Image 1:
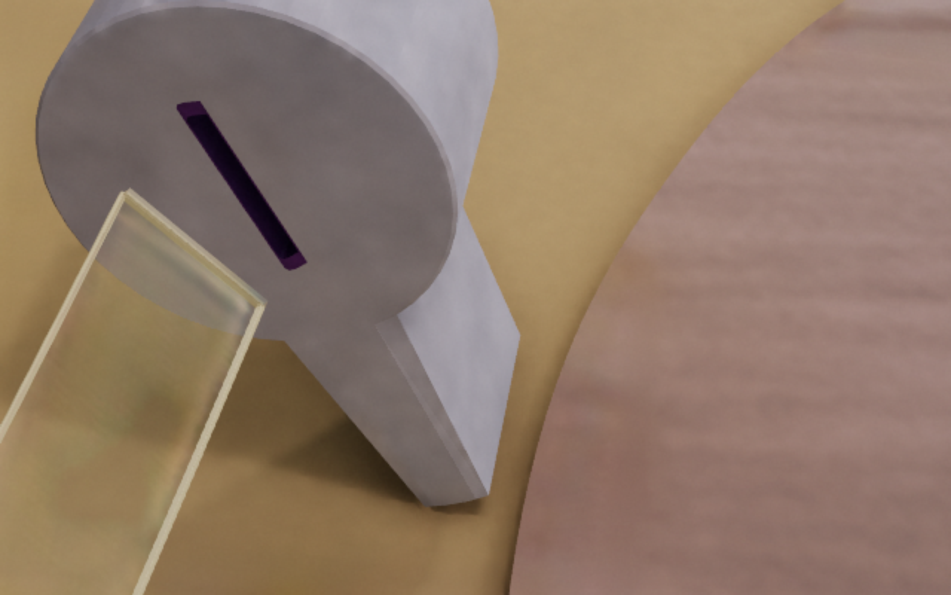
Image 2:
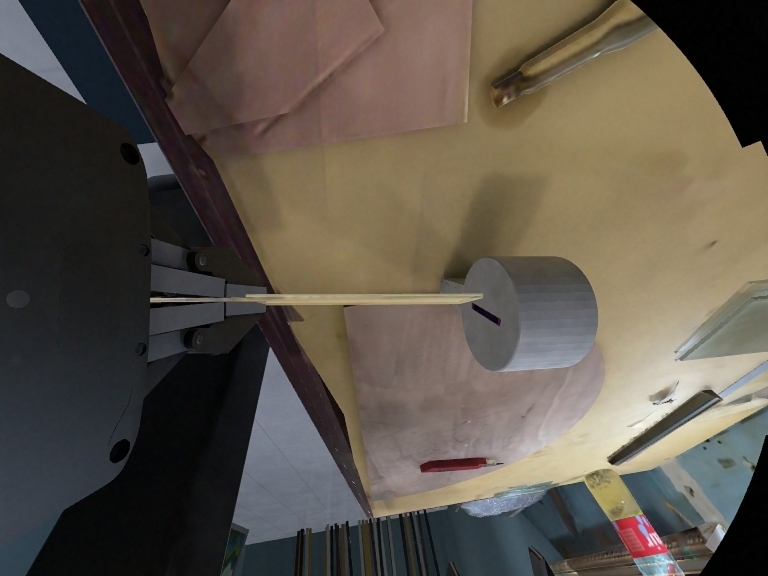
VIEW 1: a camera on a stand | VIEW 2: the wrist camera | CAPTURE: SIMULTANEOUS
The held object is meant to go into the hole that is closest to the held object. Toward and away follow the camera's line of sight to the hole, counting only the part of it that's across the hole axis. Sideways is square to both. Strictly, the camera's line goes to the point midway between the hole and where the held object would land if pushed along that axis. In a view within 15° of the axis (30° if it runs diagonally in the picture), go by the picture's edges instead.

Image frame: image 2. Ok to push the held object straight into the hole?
No. Twist the held object 22 degrees clockwise, as seen from its tail end. Shift the held object 8.9 mm toward the bottom of the picture. Then guide it straight in.
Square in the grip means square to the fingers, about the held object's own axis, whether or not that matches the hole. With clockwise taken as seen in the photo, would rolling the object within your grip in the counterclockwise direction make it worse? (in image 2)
Yes
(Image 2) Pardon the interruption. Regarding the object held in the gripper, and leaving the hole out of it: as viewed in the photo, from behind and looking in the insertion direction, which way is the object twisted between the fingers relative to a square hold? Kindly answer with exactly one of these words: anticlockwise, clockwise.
anticlockwise
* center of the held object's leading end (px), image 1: (196, 243)
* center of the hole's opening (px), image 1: (244, 188)
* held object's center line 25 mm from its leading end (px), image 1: (143, 353)
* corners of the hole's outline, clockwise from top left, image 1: (185, 118), (205, 112), (300, 254), (280, 259)
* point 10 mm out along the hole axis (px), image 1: (227, 229)
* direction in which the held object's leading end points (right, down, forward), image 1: [0.19, -0.67, 0.72]
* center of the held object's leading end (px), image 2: (472, 298)
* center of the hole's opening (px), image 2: (484, 313)
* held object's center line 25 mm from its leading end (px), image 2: (432, 299)
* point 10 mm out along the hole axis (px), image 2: (469, 313)
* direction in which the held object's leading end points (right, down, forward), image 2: [0.99, 0.00, 0.17]
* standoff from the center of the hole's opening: 7.2 mm
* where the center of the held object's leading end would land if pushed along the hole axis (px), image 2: (483, 298)
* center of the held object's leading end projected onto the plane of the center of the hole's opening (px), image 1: (209, 214)
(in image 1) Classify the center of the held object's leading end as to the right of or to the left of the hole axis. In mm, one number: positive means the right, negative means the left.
-3.4
